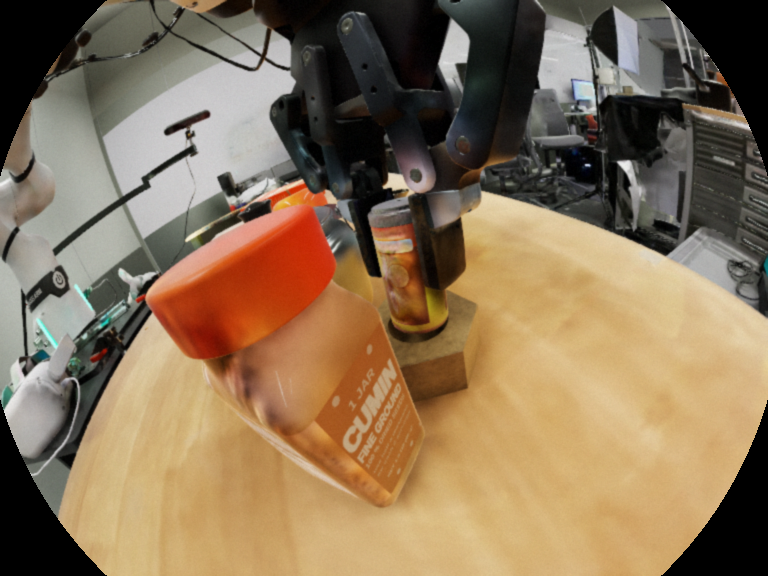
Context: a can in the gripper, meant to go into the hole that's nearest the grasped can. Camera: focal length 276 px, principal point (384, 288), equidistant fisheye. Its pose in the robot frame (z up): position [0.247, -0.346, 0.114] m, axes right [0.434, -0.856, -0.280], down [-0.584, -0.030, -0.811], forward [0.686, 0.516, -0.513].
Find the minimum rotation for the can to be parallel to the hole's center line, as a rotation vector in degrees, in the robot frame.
[0, -7, 0]
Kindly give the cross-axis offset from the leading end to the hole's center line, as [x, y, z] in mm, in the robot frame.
[-0.5, 1.6, 0.0]
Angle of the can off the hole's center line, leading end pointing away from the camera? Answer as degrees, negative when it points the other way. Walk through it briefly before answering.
Leading end at (420, 318)
50 mm back along its center line: (398, 216)
If it were straight, that would be at (393, 221)
The difference has a component of 4.0 px farther from the camera
At about 0.76 px/mm, that's 4.0 / 0.76 = 5.3 mm
Its upper end leans asin(5.3 / 50) = 6° that way, so its leading end points closer to the camera
Answer: -6
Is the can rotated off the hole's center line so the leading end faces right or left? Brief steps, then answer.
Leading end at (420, 318)
50 mm back along its center line: (398, 216)
If it were straight, that would be at (393, 221)
The difference has a component of 7.0 px right
At about 2.49 px/mm, that's 7.0 / 2.49 = 2.8 mm
Its upper end leans asin(2.8 / 50) = 3° that way, so its leading end points left
Answer: Left
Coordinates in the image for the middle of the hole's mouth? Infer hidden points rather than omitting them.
(417, 320)
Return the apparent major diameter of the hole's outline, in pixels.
62
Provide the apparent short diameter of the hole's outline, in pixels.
40
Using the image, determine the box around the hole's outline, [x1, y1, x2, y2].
[387, 301, 448, 342]
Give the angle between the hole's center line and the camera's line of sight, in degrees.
51
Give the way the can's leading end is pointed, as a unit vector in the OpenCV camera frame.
[0.23, 0.87, 0.43]
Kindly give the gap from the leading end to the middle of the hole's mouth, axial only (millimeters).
1.2
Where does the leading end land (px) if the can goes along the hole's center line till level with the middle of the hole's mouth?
(421, 320)
